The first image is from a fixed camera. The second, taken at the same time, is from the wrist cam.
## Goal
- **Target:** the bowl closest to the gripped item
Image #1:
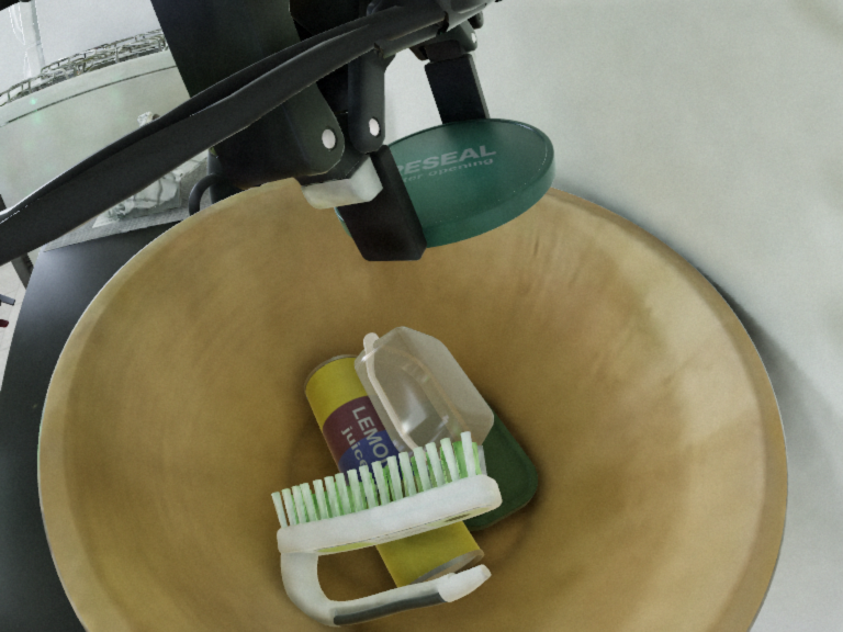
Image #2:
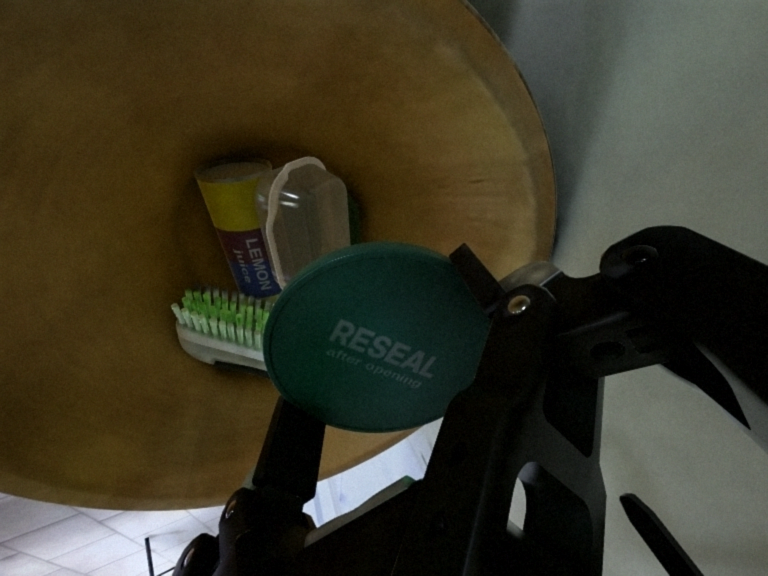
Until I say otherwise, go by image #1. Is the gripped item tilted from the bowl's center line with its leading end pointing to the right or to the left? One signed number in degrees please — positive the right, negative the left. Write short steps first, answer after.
Leading end at [444, 179]
10 mm back along its center line: [437, 157]
If it were straight, that would be at [446, 156]
The difference has a component of 9.1 px to the left
At about 2.65 px/mm, that's 9.1 / 2.65 = 3.4 mm
Its back end leans asin(3.4 / 10) = 20° that way, so its leading end points to the right
=> 20
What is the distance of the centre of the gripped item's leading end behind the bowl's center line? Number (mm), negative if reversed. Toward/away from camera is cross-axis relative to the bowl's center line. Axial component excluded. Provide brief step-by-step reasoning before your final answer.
Image #1: leading end at [444, 179], bowl at [429, 325]
Image #2: leading end at [382, 346], bowl at [317, 341]
Let g be the gap along the axis, d the offset away from image #1's camera, and s the offset to the right in image #1
s ≈ 0.4 mm
In image #1 it looks 56.8 mm out along the axis: 0.71 g + 0.7 d = 56.8
In image #2 it looks 10.3 mm out along the axis: 0.72 g - 0.56 d + 0.42 s = 10.3
Solving: g = 43.1 mm, d = 37.4 mm
=> 37.4
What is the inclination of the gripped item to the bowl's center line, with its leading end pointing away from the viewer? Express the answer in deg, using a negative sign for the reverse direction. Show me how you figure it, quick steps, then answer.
Leading end at [444, 179]
10 mm back along its center line: [437, 157]
If it were straight, that would be at [446, 156]
The difference has a component of 0.6 px toward the viewer
At about 0.98 px/mm, that's 0.6 / 0.98 = 0.6 mm
Its back end leans asin(0.6 / 10) = 3° that way, so its leading end points away from the viewer
=> 3
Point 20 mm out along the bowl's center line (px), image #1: [433, 284]
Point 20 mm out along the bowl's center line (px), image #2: [326, 368]
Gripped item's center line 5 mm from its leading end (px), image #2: [383, 354]
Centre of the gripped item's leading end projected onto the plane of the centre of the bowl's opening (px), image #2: [349, 285]
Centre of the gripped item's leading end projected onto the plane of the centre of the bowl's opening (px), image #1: [435, 267]
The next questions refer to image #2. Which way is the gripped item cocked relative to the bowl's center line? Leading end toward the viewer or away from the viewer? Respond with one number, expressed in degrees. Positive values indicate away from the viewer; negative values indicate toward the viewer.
12
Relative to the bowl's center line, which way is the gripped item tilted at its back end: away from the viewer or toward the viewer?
Toward
